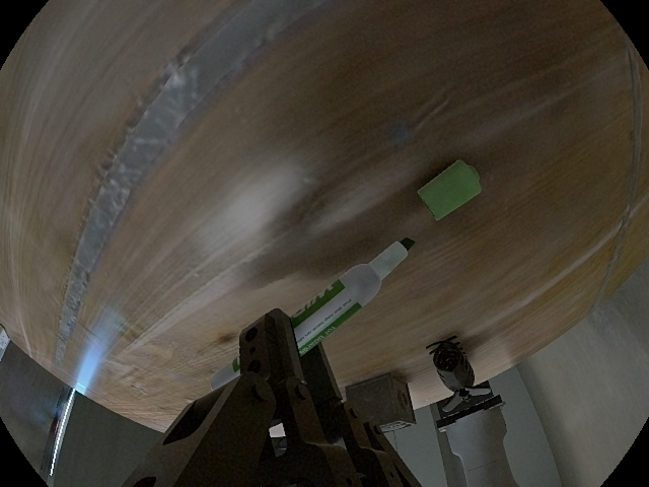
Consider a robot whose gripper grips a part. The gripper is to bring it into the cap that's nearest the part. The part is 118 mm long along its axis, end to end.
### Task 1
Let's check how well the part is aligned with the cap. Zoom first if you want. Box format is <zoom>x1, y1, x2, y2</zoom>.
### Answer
<zoom>340, 170, 460, 290</zoom>
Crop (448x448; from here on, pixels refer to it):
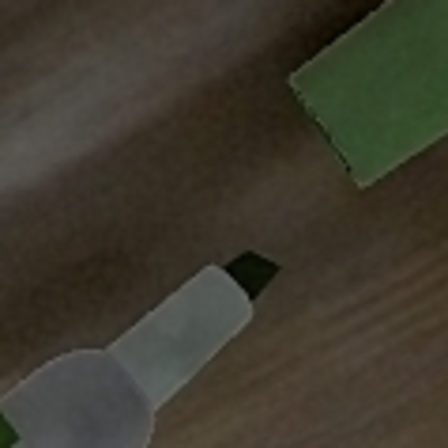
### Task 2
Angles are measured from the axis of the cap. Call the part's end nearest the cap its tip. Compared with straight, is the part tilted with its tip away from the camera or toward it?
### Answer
It's tilted with its tip away from the camera.
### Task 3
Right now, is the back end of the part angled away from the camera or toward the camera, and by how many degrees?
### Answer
Toward the camera, 20 degrees
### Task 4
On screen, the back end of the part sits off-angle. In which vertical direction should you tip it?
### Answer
Up
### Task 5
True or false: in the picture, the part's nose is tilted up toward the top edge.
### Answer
True
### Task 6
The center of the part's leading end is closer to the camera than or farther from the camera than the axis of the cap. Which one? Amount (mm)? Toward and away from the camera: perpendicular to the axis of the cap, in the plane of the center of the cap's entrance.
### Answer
Unclear from this view: probably between 12 mm closer and 17 mm farther. I'd look again from closer, or from another side.
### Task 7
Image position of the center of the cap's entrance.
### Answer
(325, 133)
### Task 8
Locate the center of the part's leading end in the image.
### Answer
(275, 258)
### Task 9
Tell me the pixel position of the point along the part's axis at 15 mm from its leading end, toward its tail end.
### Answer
(184, 341)
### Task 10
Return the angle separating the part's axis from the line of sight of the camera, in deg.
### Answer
74
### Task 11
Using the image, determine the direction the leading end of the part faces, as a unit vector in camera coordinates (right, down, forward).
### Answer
[0.77, -0.64, 0.00]
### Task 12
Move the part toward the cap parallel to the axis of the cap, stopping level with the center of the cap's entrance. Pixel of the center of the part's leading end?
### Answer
(366, 196)
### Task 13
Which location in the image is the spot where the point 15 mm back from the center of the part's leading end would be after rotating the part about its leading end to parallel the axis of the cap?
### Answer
(173, 325)
